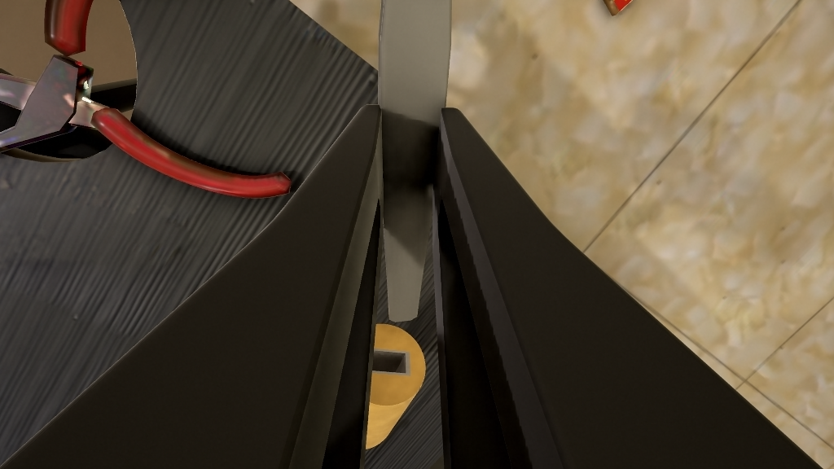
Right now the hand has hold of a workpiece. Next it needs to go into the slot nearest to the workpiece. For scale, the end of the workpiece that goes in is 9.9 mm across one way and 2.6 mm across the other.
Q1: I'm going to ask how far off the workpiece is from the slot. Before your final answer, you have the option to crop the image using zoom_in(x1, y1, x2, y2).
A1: zoom_in(320, 200, 510, 390)
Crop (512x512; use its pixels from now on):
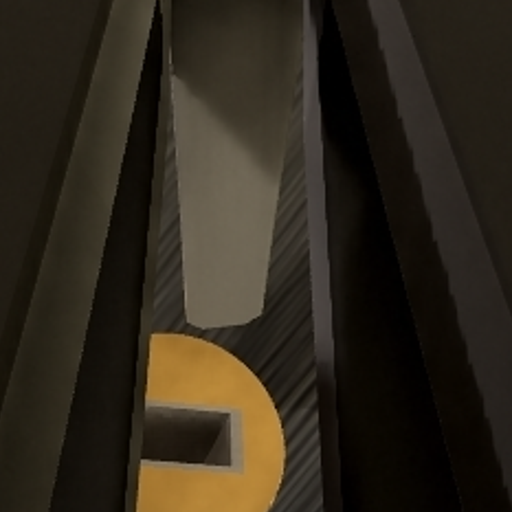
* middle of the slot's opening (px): (174, 434)
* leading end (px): (223, 318)
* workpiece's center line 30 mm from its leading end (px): (230, 120)
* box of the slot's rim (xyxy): [114, 402, 231, 466]
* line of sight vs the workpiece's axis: 33°
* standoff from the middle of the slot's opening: 2.33 cm
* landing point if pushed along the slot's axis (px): (176, 421)
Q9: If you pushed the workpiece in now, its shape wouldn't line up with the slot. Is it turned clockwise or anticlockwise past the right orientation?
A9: It's turned anticlockwise past it.
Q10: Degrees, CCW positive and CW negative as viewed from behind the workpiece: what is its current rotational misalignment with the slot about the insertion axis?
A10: 7°
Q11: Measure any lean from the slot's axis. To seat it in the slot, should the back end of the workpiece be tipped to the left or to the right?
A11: right
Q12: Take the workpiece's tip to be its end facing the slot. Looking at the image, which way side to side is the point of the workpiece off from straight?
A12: Right
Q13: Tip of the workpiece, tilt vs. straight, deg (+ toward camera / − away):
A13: -5°
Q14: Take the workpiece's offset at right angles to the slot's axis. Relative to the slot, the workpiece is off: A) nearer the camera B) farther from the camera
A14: B
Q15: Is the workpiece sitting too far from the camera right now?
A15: Yes
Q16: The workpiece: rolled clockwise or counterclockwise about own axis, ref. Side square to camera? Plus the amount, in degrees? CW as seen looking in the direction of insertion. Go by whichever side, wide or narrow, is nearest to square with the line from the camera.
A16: counterclockwise, 10°
